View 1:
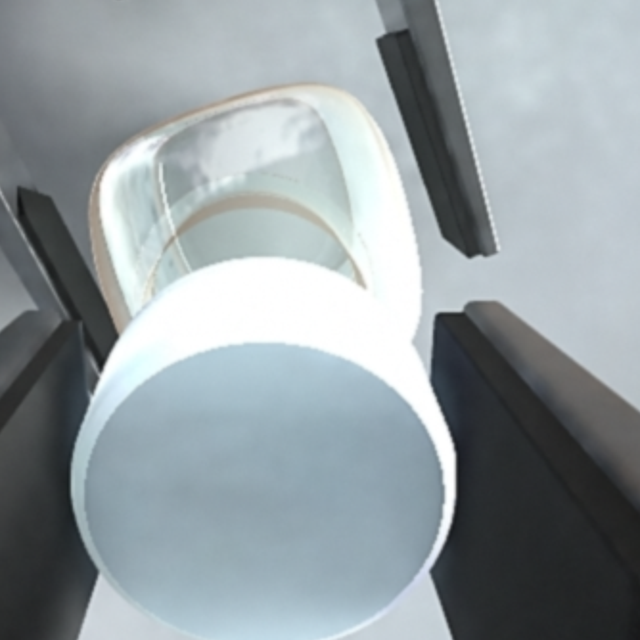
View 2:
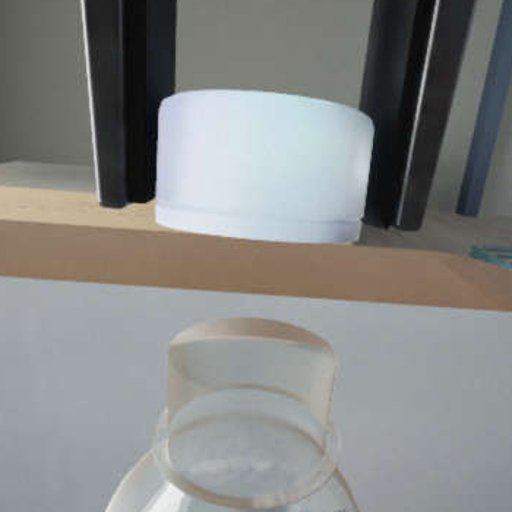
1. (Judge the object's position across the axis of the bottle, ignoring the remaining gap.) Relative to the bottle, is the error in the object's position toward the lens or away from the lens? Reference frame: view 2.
Away from the lens
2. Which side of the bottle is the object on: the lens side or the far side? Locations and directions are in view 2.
the far side
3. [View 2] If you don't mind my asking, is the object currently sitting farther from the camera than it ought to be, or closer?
farther
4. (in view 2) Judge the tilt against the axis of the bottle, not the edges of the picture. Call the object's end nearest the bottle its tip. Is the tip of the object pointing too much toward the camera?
Yes
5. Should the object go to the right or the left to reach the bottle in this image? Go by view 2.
The right
